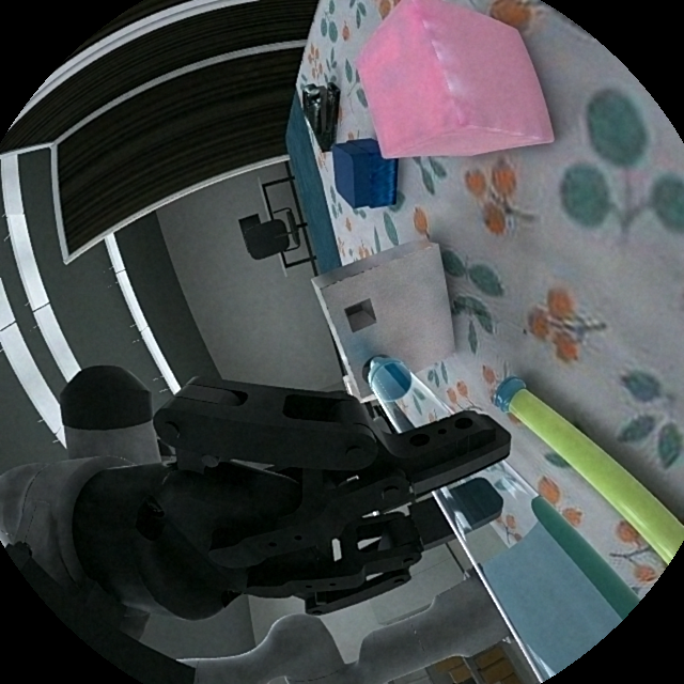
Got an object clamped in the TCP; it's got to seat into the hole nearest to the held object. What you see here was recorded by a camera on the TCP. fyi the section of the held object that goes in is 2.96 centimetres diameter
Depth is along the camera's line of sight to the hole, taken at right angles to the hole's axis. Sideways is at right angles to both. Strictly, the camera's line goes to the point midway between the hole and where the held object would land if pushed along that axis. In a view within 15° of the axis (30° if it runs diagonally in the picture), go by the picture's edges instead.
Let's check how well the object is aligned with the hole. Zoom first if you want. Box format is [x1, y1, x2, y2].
[340, 310, 480, 450]
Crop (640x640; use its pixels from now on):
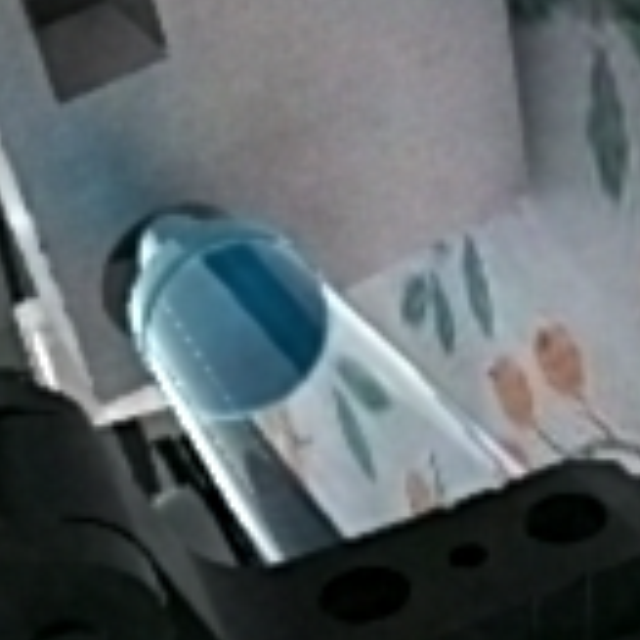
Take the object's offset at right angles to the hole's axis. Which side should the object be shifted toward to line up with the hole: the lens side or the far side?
the far side
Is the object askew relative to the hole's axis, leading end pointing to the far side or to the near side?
Far side
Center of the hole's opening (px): (176, 274)
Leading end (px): (170, 245)
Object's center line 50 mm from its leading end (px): (248, 341)
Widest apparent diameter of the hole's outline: 161 px
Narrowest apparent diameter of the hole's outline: 125 px
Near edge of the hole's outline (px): (135, 223)
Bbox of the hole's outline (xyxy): [100, 202, 249, 342]
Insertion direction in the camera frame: [-0.27, -0.40, 0.87]
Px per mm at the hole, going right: 5.1
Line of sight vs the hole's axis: 38°
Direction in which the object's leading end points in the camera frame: [-0.12, -0.22, 0.97]
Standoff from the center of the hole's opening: 1.8 mm
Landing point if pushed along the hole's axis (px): (167, 240)
